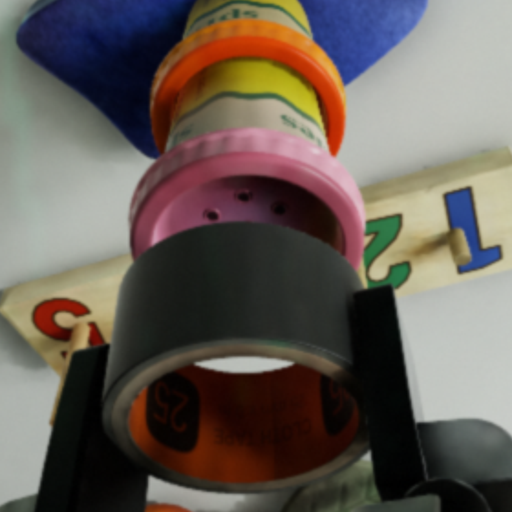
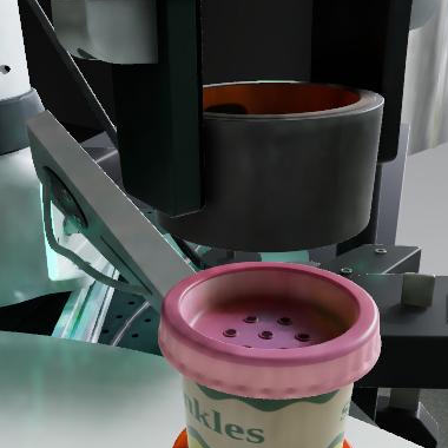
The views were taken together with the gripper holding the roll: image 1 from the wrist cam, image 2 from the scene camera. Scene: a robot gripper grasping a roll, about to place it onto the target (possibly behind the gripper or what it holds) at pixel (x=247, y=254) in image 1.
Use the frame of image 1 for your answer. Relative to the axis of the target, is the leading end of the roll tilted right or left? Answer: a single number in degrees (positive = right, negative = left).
-1.0

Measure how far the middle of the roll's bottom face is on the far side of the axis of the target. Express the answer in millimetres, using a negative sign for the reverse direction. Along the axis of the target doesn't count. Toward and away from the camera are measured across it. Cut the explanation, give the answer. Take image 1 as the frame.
-3.6

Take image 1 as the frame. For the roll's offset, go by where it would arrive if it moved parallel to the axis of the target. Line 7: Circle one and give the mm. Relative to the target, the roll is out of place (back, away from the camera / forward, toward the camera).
Forward, toward the camera, 3.6 mm

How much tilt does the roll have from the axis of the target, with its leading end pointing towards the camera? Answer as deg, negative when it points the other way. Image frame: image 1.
1.3
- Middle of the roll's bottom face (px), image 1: (244, 311)
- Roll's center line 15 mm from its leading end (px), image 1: (244, 375)
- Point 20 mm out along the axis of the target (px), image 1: (245, 324)
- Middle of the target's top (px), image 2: (265, 300)
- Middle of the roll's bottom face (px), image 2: (259, 213)
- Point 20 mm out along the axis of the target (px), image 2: (266, 219)
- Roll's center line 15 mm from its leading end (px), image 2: (261, 147)
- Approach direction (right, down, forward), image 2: [0.06, 0.91, 0.42]
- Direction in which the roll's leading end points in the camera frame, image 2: [0.04, 0.90, 0.44]
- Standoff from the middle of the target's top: 20.1 mm
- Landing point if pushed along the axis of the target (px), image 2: (259, 294)
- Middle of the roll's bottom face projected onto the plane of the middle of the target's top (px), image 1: (245, 241)

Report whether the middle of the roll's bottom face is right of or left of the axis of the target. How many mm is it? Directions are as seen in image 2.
1.5 mm left

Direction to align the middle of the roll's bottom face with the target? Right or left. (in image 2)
Right
